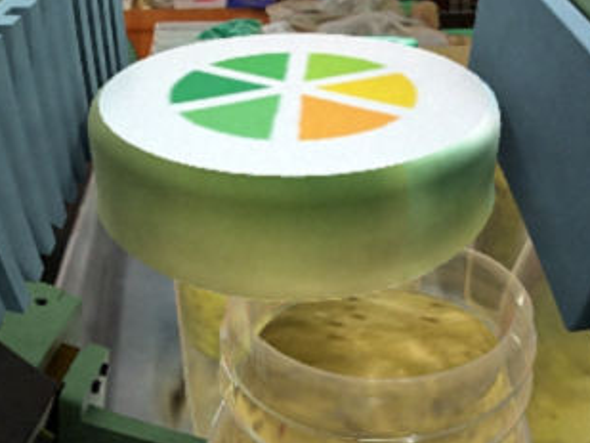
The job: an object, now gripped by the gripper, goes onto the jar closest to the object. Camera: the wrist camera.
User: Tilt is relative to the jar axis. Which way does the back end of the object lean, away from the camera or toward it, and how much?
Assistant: Toward the camera, 9 degrees.

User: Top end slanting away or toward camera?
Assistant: toward

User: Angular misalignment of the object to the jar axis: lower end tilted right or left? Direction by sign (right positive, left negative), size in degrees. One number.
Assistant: -1

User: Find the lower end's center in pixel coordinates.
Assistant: (294,174)

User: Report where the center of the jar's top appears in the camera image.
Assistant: (381,293)

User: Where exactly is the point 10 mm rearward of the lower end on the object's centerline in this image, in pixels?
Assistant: (293,105)

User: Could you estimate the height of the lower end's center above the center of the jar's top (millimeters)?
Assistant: 18.7 mm

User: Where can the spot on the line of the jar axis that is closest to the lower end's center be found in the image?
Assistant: (387,173)

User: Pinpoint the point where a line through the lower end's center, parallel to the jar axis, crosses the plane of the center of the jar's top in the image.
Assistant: (295,295)

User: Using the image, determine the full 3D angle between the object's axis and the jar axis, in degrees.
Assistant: 9 degrees
